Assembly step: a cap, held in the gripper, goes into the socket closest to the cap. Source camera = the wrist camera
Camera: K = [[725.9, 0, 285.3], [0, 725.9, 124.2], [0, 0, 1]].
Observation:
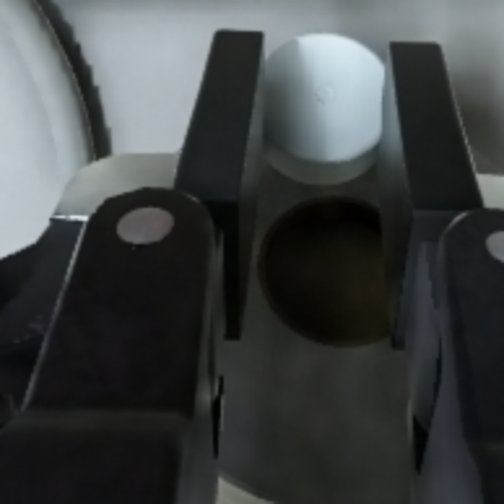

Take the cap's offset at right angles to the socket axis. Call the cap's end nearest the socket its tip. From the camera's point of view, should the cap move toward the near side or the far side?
Toward the near side.
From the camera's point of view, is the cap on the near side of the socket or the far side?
The far side.
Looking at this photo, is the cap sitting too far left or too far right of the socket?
It's sitting too far left.
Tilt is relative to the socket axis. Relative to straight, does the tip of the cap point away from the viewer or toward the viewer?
away
